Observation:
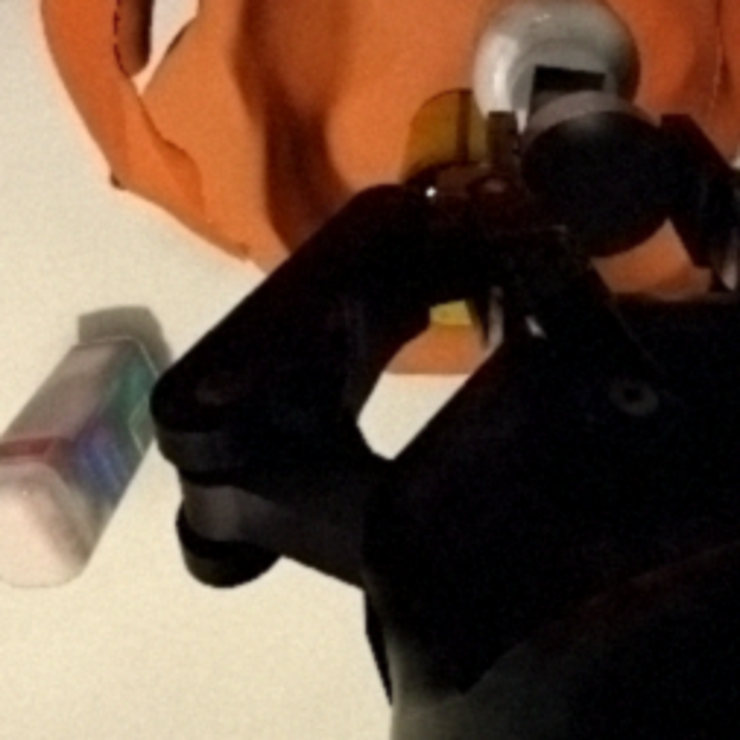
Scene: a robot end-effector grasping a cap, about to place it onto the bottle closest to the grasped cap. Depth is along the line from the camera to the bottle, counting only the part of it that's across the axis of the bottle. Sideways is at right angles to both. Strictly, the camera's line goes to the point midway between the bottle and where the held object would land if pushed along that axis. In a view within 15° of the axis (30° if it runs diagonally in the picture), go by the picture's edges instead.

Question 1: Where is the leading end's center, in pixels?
(585, 157)

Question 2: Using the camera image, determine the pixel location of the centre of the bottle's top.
(564, 102)

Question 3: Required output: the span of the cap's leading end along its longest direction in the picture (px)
143 px

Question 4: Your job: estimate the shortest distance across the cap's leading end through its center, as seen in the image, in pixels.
126 px

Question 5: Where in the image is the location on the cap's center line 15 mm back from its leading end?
(595, 185)

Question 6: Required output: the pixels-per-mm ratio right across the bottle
3.4

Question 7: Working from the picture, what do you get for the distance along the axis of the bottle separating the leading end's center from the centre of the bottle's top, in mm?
30.5 mm

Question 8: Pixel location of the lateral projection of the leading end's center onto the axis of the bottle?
(578, 144)

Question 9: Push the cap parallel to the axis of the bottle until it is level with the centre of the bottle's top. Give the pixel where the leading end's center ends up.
(570, 114)

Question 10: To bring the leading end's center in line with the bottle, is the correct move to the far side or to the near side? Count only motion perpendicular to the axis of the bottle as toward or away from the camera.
Near side

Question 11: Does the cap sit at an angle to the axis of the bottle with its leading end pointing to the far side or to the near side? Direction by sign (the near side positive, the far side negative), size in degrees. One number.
0

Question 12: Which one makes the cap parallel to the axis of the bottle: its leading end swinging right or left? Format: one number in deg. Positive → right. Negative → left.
1

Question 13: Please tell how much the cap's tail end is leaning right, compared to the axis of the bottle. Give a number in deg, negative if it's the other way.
1
